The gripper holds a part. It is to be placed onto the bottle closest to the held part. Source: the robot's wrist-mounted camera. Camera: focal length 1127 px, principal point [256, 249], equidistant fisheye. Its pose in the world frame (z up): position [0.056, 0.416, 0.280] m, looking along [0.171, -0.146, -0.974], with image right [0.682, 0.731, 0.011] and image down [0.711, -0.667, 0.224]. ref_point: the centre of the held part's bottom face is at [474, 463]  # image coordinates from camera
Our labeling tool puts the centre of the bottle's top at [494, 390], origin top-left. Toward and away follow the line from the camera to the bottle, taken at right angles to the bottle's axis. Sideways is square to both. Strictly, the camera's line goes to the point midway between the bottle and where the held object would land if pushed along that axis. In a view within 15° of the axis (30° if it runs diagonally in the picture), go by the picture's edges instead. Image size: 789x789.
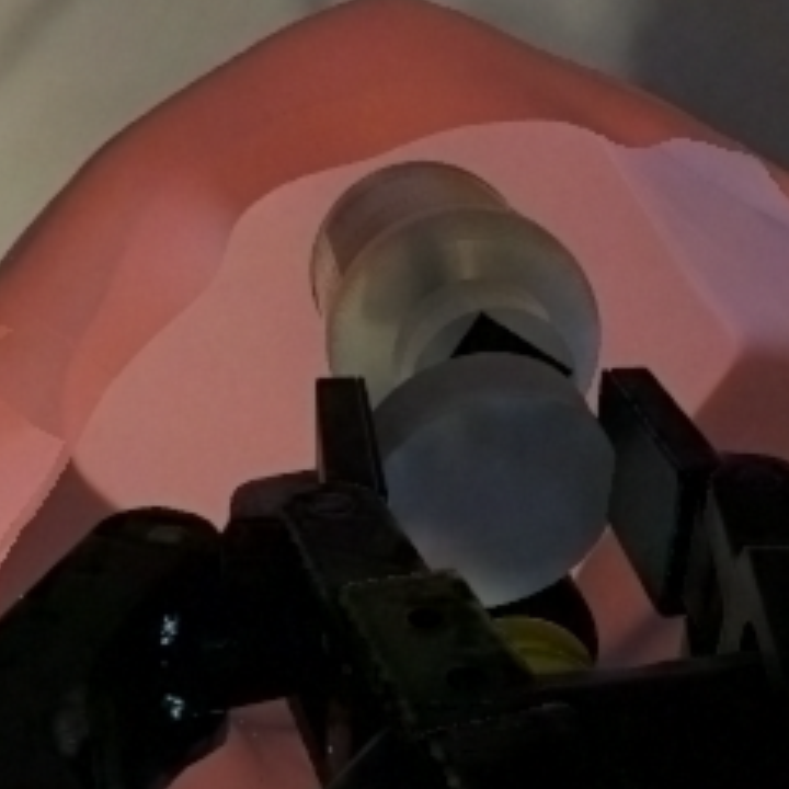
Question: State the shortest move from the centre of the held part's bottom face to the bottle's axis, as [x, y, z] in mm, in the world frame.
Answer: [4.7, 7.7, 0.0]
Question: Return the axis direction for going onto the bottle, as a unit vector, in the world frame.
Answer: [0.00, 0.00, -1.00]
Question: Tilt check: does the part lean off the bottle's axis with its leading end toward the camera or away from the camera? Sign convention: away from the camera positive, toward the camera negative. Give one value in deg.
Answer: -11
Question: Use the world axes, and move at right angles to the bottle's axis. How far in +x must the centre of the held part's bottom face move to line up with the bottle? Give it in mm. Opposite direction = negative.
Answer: 4.7
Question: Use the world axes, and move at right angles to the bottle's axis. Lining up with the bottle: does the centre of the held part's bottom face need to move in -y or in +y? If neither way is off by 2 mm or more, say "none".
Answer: +y
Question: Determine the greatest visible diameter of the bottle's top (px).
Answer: 173 px
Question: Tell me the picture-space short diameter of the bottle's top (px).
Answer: 156 px
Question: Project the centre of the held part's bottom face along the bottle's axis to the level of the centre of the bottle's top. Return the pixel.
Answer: [445, 400]
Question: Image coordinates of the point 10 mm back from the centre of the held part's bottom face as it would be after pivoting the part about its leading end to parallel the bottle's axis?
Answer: [487, 490]
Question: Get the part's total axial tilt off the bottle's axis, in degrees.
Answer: 11°
